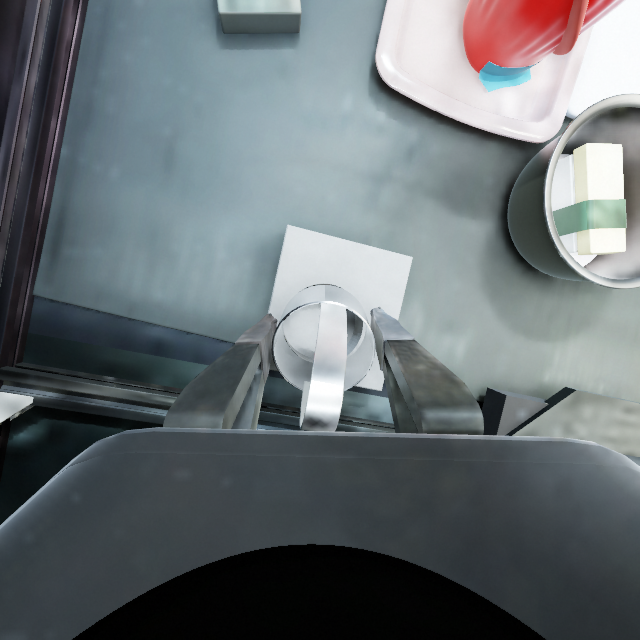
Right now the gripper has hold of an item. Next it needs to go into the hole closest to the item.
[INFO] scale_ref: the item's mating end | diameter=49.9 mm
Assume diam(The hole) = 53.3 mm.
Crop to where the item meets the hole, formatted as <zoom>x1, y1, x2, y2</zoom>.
<zoom>180, 250, 430, 500</zoom>
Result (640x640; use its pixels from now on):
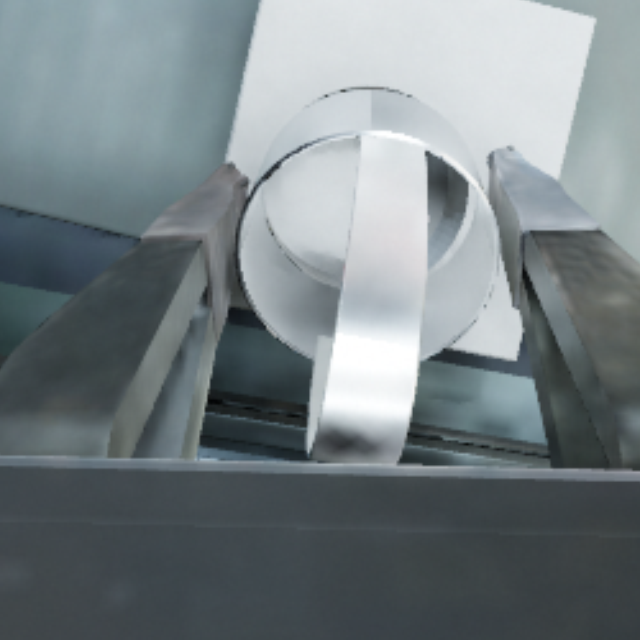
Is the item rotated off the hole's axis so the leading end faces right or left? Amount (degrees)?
9 deg right
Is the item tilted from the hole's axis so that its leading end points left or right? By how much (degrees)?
9 deg right
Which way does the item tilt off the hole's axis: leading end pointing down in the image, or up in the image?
Up
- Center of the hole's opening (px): [368, 189]
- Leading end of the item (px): [368, 197]
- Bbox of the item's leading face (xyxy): [258, 89, 479, 295]
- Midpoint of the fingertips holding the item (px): [367, 175]
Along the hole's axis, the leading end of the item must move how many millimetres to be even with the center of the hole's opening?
Hard to tell when looking along the axis: probably 12 to 34 mm. A side view would settle it.
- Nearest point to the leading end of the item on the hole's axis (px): [385, 199]
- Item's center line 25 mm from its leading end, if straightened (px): [387, 208]
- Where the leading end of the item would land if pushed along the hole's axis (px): [353, 188]
